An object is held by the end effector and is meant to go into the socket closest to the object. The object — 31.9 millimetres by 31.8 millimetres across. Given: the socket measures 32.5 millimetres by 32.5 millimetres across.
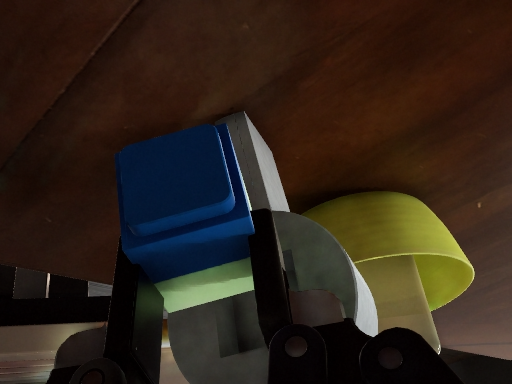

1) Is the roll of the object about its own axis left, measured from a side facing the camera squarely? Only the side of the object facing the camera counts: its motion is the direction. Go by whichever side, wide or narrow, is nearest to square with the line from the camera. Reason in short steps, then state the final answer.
Across its leading end, its midline runs from (161, 267) to (259, 240)
Square to the camera, that would run from (163, 276) to (256, 231)
So it's rolled about 12° left
=> Yes

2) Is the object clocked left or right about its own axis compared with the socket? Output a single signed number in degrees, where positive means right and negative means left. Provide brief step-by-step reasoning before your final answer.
Across its leading end, its midline runs from (161, 267) to (259, 240)
Matched to the socket, that would run from (161, 263) to (260, 244)
So it's rolled about 5° right
=> 5

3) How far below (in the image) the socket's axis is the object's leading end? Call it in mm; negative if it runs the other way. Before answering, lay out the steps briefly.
Leading end at (210, 253), socket at (256, 302)
Gap along the axis ≈ 34.2 mm
Pushed straight in, it lands at (251, 287)
Its miss has a component of 15.1 px up in the image
Scale that way ≈ 2.68 px/mm
Offset = 15.1 / 2.68 = 5.6 mm
=> -5.6

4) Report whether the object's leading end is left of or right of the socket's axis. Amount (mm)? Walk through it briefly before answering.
Leading end at (210, 253), socket at (256, 302)
Gap along the axis ≈ 34.2 mm
Pushed straight in, it lands at (251, 287)
Its miss has a component of 4.7 px left
Scale that way ≈ 2.6 px/mm
Offset = 4.7 / 2.6 = 1.8 mm
=> Left, 1.8 mm

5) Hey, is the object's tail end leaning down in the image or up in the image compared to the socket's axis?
Up

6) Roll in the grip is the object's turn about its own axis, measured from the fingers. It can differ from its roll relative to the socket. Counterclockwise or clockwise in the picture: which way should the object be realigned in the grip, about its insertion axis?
clockwise

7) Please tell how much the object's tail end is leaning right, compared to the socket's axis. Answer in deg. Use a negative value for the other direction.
12

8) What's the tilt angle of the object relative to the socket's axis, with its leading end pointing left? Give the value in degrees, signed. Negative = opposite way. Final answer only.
12
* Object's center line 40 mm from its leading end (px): (175, 178)
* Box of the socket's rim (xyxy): [211, 248, 308, 358]
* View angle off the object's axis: 32 deg
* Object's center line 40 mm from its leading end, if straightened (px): (142, 197)
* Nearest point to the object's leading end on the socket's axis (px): (215, 270)
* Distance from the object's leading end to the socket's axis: 5.9 mm
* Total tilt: 14 deg
